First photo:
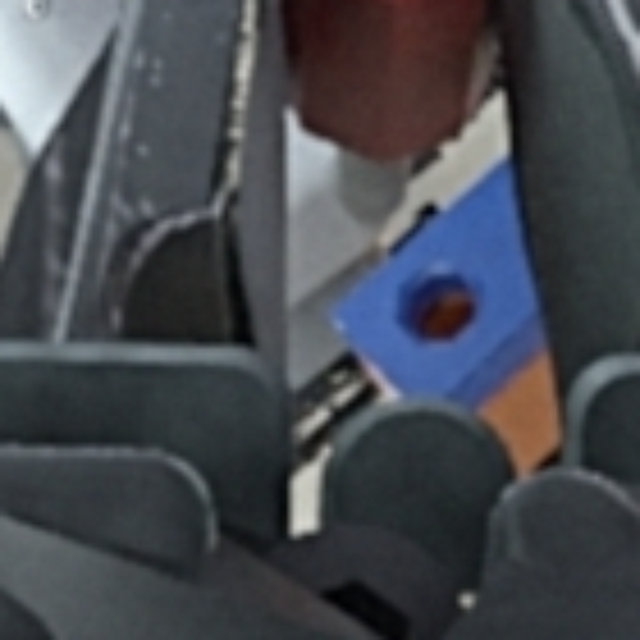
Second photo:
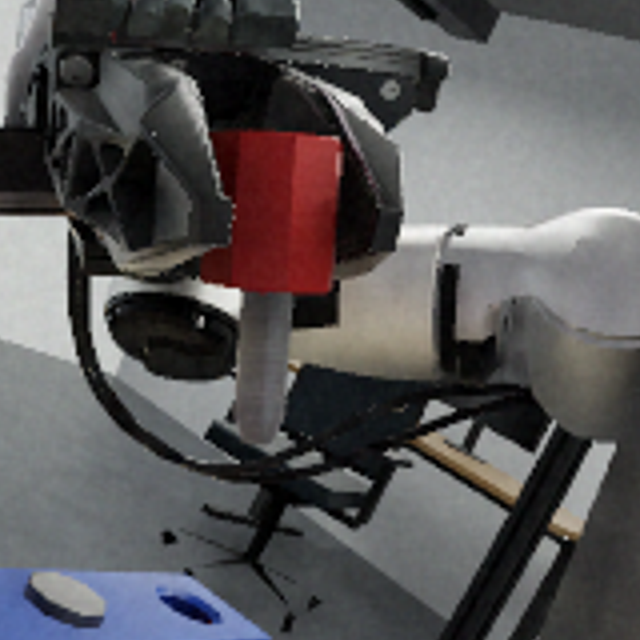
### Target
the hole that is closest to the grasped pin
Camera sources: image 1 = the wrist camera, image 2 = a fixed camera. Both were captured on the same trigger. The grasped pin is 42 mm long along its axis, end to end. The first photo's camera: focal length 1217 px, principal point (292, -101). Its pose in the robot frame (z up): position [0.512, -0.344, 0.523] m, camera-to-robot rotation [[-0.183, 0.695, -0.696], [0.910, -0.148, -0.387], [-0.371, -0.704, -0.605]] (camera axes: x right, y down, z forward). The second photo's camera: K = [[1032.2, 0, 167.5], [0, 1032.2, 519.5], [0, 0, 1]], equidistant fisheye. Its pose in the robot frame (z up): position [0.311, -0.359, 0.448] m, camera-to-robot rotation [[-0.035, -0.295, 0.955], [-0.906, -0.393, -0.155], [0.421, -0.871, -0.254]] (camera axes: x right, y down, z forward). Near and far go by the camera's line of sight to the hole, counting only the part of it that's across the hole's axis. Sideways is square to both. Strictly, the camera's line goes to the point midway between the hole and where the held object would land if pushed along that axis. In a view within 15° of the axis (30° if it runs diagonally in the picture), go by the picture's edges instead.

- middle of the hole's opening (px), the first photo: (439, 302)
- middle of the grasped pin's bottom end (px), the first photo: (369, 210)
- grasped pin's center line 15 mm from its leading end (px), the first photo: (377, 120)
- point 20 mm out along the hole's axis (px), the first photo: (380, 204)
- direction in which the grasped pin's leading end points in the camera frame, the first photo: [0.00, 0.71, 0.70]
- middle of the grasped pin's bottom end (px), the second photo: (257, 442)
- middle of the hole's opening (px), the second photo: (188, 605)
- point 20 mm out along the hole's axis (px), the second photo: (251, 480)
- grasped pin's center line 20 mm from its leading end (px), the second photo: (266, 298)
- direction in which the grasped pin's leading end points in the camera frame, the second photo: [-0.05, 0.95, 0.30]
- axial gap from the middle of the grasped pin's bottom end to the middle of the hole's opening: 24.4 mm
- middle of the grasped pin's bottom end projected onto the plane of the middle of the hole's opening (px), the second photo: (182, 593)
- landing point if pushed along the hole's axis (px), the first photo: (443, 332)

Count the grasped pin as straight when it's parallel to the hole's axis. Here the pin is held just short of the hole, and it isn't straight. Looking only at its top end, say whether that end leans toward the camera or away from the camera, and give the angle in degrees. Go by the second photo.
Toward the camera, 5°

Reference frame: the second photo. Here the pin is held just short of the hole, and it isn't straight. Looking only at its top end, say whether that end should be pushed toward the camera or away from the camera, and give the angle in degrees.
Away from the camera, 5°

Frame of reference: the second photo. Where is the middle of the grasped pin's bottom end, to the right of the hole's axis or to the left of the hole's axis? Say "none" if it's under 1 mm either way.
left

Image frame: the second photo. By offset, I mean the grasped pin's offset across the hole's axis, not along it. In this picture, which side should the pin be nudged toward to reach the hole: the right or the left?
It should be nudged toward the right.

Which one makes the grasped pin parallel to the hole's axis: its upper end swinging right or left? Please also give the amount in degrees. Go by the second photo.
22° right

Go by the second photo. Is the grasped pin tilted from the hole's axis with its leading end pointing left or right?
right

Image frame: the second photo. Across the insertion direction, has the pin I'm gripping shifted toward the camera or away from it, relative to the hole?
It has shifted away from the camera.

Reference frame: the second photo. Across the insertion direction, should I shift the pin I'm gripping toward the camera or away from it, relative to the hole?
I should shift it toward the camera.
